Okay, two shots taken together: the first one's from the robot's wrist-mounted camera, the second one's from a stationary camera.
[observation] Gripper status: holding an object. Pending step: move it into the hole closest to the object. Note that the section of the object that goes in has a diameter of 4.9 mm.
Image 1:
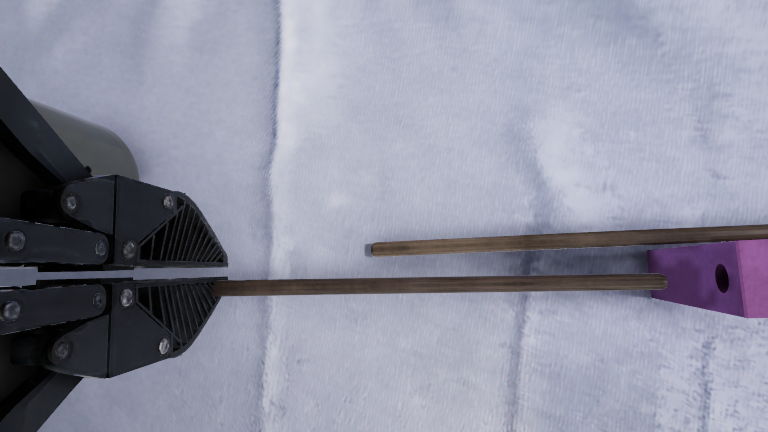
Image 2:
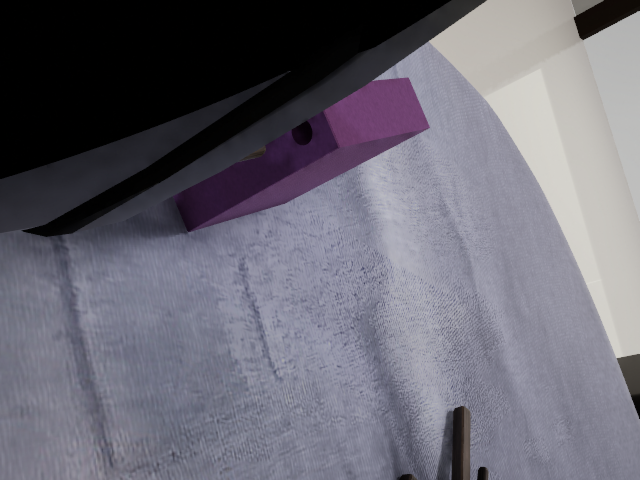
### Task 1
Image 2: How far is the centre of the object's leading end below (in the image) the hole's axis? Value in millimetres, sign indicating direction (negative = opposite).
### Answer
2
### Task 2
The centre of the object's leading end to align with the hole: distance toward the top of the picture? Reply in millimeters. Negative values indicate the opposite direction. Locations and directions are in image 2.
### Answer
2
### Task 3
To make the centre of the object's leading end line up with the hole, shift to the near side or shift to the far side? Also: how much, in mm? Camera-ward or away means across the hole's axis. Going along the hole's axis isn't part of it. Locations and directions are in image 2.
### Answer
6 mm to the near side
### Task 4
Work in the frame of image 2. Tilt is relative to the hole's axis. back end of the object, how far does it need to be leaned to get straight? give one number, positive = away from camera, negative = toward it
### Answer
-6°
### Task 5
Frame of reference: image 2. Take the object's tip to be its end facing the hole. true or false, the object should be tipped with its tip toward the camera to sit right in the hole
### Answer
false
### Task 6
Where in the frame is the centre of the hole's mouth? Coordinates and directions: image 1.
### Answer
(721, 278)
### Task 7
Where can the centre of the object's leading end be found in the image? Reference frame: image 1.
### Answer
(666, 281)
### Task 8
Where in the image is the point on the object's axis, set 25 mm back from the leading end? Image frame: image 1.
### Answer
(569, 282)
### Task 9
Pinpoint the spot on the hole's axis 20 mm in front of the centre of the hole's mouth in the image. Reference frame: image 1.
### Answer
(637, 281)
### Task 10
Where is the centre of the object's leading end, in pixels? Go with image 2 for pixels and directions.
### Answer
(261, 148)
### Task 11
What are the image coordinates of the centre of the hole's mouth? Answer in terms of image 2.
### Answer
(301, 132)
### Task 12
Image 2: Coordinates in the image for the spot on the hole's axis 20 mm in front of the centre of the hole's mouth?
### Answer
(253, 140)
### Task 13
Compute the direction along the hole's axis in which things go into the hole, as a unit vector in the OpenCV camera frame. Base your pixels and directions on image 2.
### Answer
[0.60, -0.23, 0.76]
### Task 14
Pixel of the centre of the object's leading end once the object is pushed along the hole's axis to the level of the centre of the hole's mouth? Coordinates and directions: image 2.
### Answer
(287, 143)
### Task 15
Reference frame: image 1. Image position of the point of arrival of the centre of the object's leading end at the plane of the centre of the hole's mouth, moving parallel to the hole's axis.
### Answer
(711, 279)
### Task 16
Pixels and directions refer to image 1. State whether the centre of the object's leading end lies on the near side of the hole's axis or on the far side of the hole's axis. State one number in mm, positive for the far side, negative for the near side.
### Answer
6
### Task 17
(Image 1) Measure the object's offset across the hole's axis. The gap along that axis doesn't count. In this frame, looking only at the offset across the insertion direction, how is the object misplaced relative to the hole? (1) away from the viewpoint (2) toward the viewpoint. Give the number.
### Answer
1
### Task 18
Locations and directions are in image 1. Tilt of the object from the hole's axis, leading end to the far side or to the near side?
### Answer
near side
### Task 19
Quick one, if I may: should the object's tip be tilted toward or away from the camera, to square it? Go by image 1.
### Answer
Away
